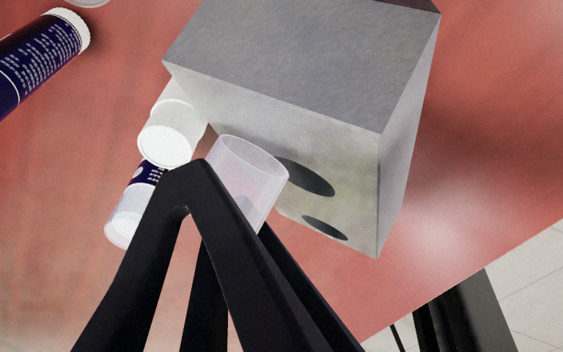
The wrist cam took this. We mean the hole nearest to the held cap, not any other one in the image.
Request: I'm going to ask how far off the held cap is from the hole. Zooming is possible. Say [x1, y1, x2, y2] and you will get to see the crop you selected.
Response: [140, 0, 410, 270]
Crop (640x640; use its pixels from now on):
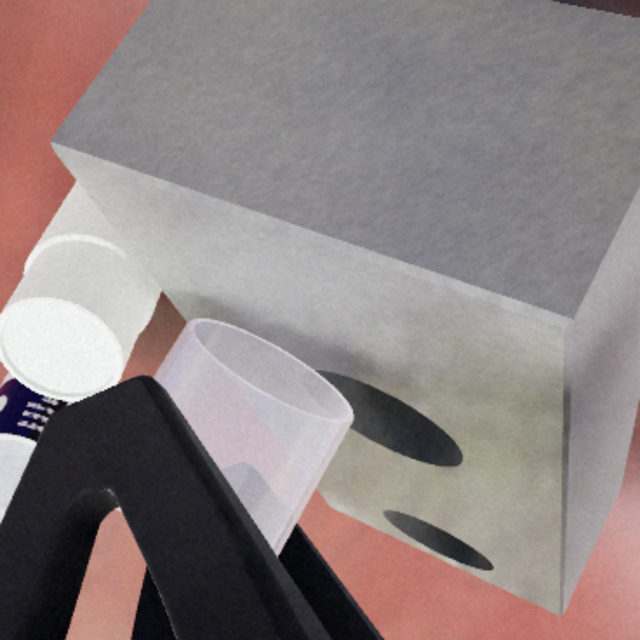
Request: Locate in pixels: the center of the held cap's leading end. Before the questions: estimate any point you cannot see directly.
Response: x=270, y=372
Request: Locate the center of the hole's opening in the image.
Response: x=381, y=420
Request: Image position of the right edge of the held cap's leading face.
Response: x=353, y=419
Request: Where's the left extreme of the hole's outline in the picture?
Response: x=302, y=376
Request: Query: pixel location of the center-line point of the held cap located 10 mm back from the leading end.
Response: x=232, y=437
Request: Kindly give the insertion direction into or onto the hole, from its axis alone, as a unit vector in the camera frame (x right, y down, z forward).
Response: [0.47, -0.85, 0.25]
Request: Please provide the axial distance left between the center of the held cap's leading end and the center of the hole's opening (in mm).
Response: 4
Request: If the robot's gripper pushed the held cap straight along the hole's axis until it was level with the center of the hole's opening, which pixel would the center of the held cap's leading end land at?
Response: x=286, y=346
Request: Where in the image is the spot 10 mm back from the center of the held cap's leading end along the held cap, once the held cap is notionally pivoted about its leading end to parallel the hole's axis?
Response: x=232, y=437
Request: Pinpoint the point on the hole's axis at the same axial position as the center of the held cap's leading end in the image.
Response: x=367, y=446
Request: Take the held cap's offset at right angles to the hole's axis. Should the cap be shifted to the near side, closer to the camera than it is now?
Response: No
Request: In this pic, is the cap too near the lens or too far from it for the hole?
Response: Too near
